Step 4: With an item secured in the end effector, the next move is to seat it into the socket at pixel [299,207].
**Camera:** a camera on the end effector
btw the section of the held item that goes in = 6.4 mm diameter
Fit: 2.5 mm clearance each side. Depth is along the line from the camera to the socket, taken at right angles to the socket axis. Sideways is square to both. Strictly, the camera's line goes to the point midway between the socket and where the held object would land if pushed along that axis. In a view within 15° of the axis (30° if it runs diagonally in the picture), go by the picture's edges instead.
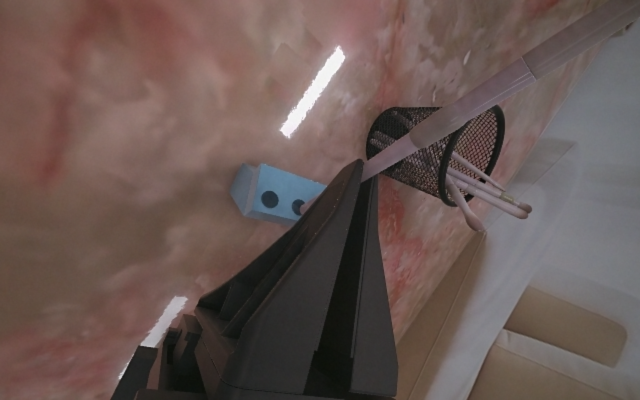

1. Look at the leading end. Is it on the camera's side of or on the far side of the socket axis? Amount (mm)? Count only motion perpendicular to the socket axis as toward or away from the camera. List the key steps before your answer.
Leading end at (302, 211), socket at (299, 207)
Gap along the axis ≈ 12.9 mm
Pushed straight in, it lands at (293, 215)
Its miss has a component of 9.4 px towards the camera
Scale that way ≈ 1.31 px/mm
Offset = 9.4 / 1.31 = 7.2 mm
Answer: 7.2 mm to the camera's side
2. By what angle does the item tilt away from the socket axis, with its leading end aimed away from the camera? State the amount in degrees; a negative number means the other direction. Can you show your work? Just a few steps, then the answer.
If it were straight, the item would be seen about 31° from end-on
It's seen about 36° from end-on
Its back end leans 36 - 31 = 5° away from the camera, so its leading end points towards the camera
Answer: -5
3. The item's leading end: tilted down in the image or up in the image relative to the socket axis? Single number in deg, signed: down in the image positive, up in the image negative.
4
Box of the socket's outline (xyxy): [291, 199, 306, 215]
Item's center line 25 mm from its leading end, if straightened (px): (324, 201)
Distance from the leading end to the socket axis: 7.8 mm
